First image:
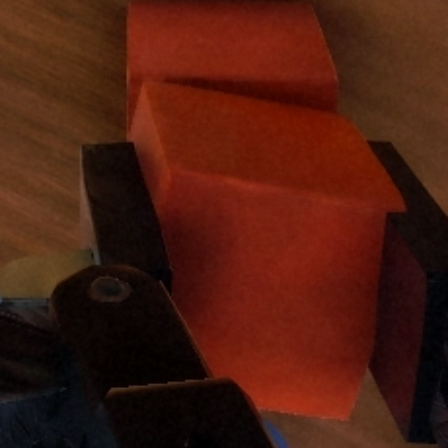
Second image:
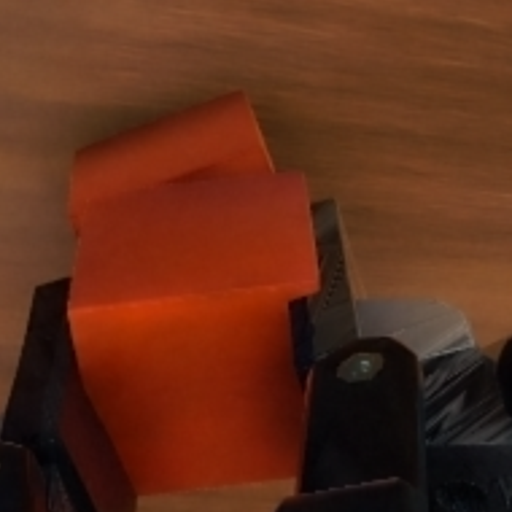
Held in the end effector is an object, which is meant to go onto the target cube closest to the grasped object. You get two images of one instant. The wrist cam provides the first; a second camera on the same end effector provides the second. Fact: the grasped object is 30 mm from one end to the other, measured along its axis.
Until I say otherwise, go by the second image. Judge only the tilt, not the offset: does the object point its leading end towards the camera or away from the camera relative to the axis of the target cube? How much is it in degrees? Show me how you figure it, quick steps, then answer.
Leading end at [209, 272]
30 mm back along its center line: [210, 399]
If it were straight, that would be at [228, 376]
The difference has a component of 20.2 px away from the camera
At about 7.31 px/mm, that's 20.2 / 7.31 = 2.8 mm
Its tail end leans asin(2.8 / 30) = 5° that way, so its leading end points towards the camera
Final answer: 5 deg towards
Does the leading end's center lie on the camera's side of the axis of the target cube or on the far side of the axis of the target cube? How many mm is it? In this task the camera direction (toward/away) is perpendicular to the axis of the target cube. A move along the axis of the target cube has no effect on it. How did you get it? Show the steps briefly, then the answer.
The second image: leading end at [209, 272], target cube at [202, 273]
The first image: leading end at [221, 189], target cube at [229, 173]
Let g be the gap along the axis, d the offset away from the second image's camera, and s the offset to the right in the second image
s ≈ 1.1 mm
In the second image it looks 0.0 mm out along the axis: 0.42 g + 0.91 d - 0.01 s = 0.0
In the first image it looks 2.1 mm out along the axis: 0.48 g - 0.82 d - 0.31 s = 2.1
Solving: g = 2.9 mm, d = -1.3 mm
Final answer: 1.3 mm to the camera's side
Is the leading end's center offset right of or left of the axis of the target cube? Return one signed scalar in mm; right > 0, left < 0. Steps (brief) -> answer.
Leading end at [209, 272], target cube at [202, 273]
Gap along the axis ≈ 2.8 mm
Pushed straight on, it lands at [208, 264]
Its miss has a component of 7.5 px right
Scale that way ≈ 7.12 px/mm
Offset = 7.5 / 7.12 = 1.1 mm
Final answer: 1.1
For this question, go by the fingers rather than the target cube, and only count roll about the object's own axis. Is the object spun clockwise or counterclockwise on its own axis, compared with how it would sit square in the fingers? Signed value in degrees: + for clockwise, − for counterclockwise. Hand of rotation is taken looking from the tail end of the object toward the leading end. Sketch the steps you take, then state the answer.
Across its leading end, its midline runs from [105, 284] to [313, 260]
Square in the fingers, that would run from [110, 301] to [310, 242]
So it's rolled about 11° clockwise
Final answer: 11
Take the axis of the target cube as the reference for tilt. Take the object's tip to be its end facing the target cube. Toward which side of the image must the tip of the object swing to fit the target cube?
Left
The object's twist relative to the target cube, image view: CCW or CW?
CW
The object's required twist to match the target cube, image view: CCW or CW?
CCW
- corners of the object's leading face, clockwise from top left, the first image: [142, 76], [348, 113], [295, 296], [97, 263]
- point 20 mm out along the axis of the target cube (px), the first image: [239, 249]
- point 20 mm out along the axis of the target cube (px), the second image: [213, 337]
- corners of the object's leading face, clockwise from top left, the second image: [86, 192], [304, 167], [322, 345], [122, 368]
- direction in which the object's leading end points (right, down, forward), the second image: [-0.08, -0.54, 0.84]
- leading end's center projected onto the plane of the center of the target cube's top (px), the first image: [219, 179]
